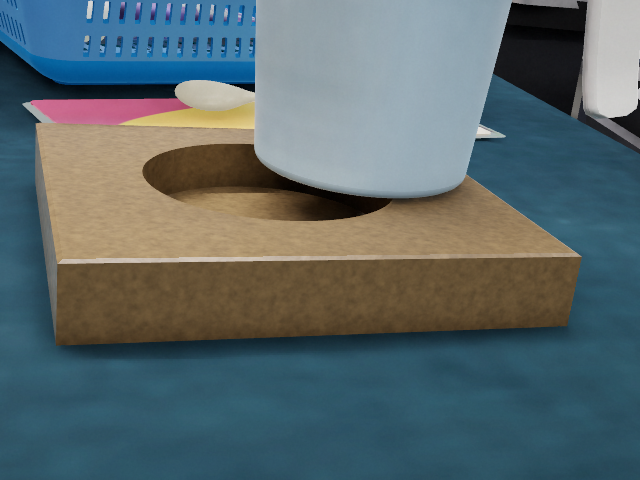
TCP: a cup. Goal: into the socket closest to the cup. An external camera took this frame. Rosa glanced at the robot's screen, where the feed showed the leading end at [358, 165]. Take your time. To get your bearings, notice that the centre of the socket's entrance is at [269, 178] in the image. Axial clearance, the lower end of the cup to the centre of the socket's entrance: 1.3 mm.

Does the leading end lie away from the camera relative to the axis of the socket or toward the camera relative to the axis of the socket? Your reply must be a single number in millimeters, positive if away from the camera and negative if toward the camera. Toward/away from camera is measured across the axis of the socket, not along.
18.5
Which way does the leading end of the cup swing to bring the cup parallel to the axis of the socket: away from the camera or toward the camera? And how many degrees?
toward, 0.6°
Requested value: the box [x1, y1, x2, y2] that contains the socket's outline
[142, 143, 393, 221]
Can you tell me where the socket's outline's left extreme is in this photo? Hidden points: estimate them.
[144, 164]
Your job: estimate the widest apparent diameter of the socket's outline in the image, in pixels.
251 px
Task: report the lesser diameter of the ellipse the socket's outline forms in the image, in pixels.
74 px
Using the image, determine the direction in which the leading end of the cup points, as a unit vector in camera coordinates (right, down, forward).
[-0.12, 0.93, 0.35]
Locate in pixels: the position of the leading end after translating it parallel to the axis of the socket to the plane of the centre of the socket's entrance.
[358, 169]
